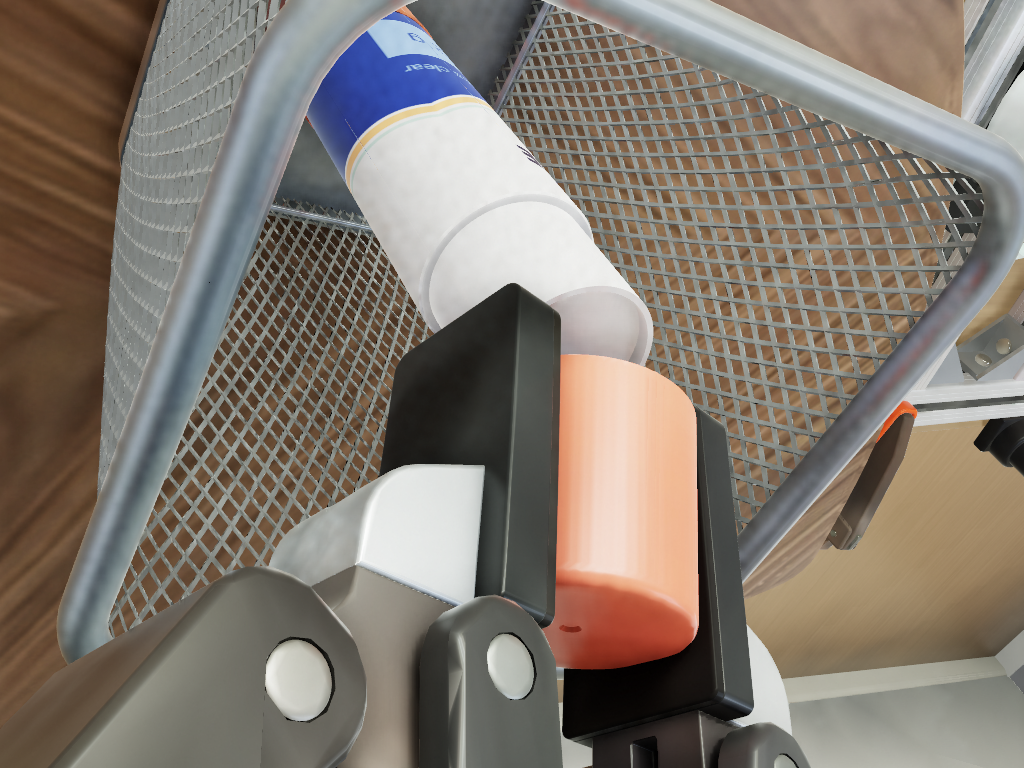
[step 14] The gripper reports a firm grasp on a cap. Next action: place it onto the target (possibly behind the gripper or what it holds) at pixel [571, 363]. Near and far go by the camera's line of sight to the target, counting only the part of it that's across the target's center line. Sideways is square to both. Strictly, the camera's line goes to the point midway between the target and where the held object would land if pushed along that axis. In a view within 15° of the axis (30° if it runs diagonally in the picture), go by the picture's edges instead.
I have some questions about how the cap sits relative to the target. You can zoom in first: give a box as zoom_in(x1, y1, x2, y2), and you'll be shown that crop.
zoom_in(270, 240, 780, 750)
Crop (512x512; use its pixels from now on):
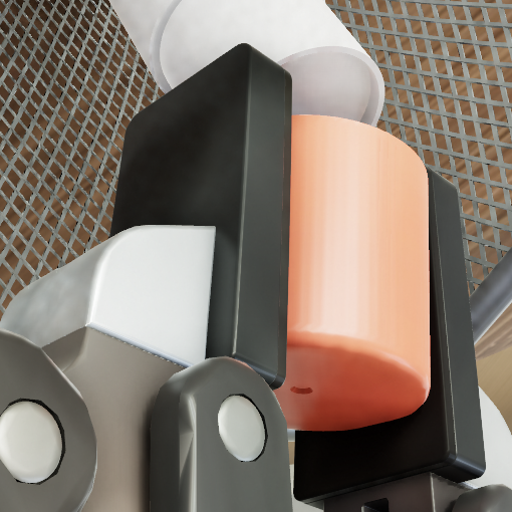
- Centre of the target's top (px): (302, 124)
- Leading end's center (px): (312, 179)
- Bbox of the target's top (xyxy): [215, 46, 385, 193]
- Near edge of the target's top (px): (265, 68)
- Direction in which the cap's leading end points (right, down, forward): [0.09, -0.83, 0.56]
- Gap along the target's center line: 8 mm
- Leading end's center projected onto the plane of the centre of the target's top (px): (285, 139)
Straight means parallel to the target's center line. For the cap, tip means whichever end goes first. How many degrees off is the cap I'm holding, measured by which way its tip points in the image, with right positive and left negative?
31°
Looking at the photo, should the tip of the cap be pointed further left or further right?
It should be pointed further left.
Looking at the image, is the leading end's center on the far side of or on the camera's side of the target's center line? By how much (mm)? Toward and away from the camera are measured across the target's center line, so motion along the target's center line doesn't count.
1 mm to the far side
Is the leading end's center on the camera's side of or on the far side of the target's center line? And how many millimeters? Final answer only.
1 mm to the far side
